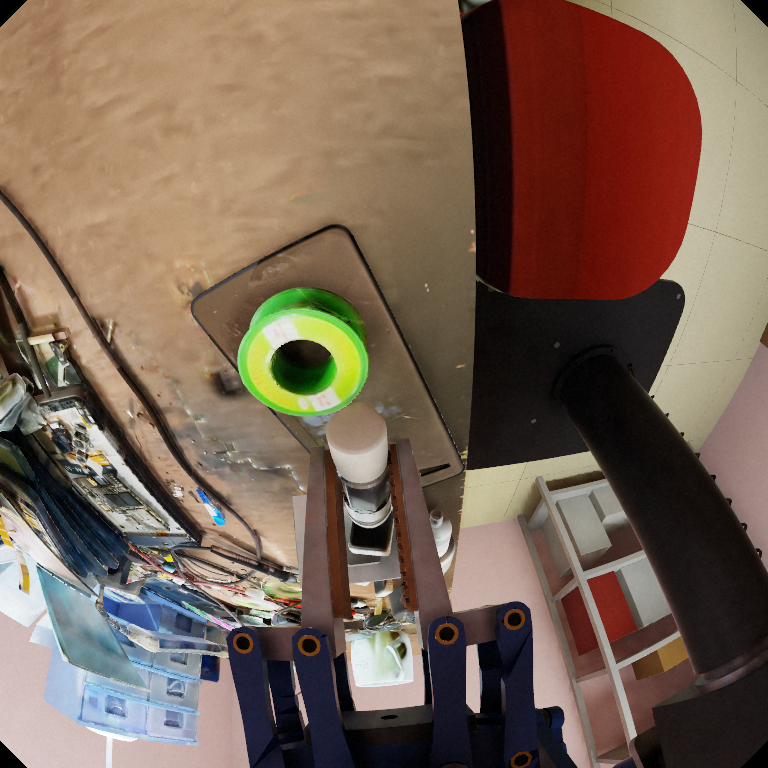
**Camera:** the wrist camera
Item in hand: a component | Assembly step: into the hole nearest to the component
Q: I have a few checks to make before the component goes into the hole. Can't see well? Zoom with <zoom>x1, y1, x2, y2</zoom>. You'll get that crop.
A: <zoom>240, 370, 510, 640</zoom>
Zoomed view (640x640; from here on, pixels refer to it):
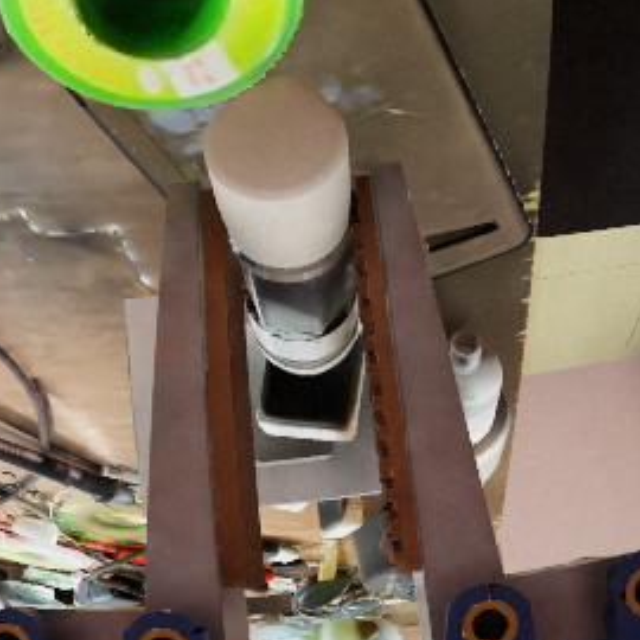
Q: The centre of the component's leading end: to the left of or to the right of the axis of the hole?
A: right
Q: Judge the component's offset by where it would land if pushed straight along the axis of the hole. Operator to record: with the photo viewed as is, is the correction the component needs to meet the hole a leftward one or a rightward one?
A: Leftward
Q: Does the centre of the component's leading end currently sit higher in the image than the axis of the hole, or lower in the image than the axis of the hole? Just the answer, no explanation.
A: higher
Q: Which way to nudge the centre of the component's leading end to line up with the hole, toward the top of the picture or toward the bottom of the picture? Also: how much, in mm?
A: 2.4 mm down
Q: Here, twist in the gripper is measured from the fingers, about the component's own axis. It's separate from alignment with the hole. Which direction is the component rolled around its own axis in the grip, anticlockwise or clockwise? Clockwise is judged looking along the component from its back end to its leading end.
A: clockwise
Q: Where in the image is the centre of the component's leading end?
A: (317, 379)
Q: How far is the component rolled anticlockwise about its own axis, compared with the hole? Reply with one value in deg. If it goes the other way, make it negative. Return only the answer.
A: -14
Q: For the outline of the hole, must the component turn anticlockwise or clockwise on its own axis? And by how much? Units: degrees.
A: 14° anticlockwise
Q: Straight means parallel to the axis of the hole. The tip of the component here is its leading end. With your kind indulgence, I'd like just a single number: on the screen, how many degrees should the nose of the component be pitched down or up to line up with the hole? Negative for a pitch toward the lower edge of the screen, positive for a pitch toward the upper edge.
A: +17°
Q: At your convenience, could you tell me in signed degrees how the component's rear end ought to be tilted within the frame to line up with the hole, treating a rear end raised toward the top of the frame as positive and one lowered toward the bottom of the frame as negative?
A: -17°
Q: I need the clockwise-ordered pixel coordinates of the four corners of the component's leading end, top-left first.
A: (281, 317), (370, 325), (356, 445), (261, 435)
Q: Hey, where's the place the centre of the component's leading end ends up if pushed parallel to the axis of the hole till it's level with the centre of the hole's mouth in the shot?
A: (319, 381)
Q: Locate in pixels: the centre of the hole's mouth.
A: (272, 392)
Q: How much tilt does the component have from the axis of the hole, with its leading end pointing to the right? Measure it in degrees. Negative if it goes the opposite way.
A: 1
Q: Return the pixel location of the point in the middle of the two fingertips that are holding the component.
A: (291, 223)
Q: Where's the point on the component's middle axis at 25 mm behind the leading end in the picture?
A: (307, 328)
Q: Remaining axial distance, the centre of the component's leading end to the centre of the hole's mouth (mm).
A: Can't tell exactly from nearly end-on: roughly 4 to 23 mm. A look from the side would help.
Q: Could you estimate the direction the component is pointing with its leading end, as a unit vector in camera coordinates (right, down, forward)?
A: [0.04, 0.69, 0.72]
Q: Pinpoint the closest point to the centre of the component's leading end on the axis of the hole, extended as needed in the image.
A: (269, 391)
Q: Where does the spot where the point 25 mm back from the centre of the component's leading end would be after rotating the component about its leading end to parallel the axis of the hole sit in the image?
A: (308, 370)
